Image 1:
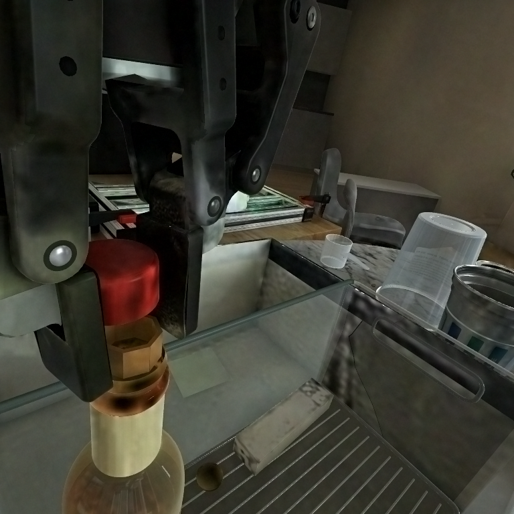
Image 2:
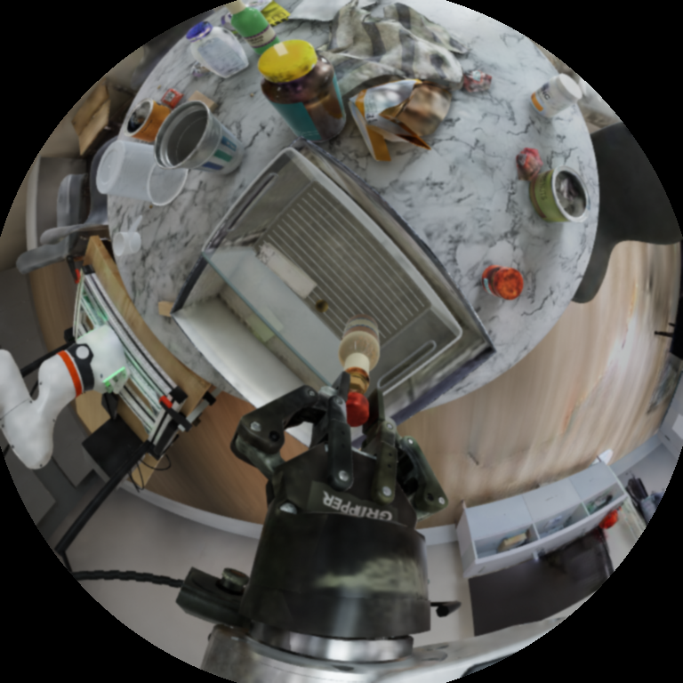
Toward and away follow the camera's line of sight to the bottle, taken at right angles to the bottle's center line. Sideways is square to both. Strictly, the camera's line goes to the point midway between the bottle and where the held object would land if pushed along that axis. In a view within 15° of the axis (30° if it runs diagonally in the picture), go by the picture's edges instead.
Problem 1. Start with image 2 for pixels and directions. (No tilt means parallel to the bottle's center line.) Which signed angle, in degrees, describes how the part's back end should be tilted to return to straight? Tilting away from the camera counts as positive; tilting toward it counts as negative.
-2°

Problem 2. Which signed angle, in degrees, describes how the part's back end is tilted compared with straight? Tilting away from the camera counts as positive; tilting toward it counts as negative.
+2°

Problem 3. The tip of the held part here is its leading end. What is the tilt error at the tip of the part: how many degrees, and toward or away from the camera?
2° toward the camera

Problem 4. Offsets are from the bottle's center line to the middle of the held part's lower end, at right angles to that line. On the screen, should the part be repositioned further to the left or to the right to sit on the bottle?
It should be repositioned further to the left.

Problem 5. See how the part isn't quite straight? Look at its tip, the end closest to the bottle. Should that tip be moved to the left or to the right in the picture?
Right

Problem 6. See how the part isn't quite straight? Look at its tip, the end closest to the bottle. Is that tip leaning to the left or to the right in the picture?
Left

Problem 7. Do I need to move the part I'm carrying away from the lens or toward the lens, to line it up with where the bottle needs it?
I need to move it toward the lens.

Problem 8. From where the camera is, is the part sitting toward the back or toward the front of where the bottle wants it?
back

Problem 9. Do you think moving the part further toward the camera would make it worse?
No
